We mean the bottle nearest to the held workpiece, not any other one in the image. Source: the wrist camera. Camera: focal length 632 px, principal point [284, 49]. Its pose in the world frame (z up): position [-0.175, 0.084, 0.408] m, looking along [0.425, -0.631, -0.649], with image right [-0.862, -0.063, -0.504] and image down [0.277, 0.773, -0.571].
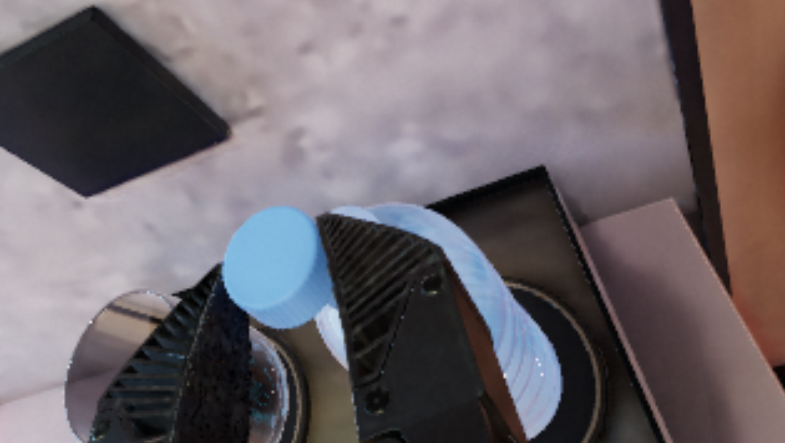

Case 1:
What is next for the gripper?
Swing the held workpiece's rear end 4° down in the image, pivoting on its leading end. Move the held workpiece 15 mm up in the image and 5 mm closer to the camera. Then push it straight on.
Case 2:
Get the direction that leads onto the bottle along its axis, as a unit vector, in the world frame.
[0.00, 0.00, -1.00]
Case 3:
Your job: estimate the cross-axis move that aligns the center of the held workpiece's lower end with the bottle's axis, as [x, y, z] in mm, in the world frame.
[-13.5, -8.7, 0.0]
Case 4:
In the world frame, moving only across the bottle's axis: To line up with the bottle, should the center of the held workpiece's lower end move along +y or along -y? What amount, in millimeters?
-y, 9 mm
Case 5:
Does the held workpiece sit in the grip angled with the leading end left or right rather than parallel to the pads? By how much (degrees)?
0°
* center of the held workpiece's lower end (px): [291, 274]
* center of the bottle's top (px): [343, 246]
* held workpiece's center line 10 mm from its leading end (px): [274, 259]
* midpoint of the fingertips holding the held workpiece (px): [285, 245]
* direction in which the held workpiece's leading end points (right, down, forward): [0.47, 0.63, 0.62]
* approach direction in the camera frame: [0.50, 0.57, 0.65]
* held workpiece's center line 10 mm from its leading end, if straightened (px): [273, 262]
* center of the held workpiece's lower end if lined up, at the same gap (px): [333, 238]
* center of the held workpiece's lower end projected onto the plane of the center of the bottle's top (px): [301, 282]
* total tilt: 4°
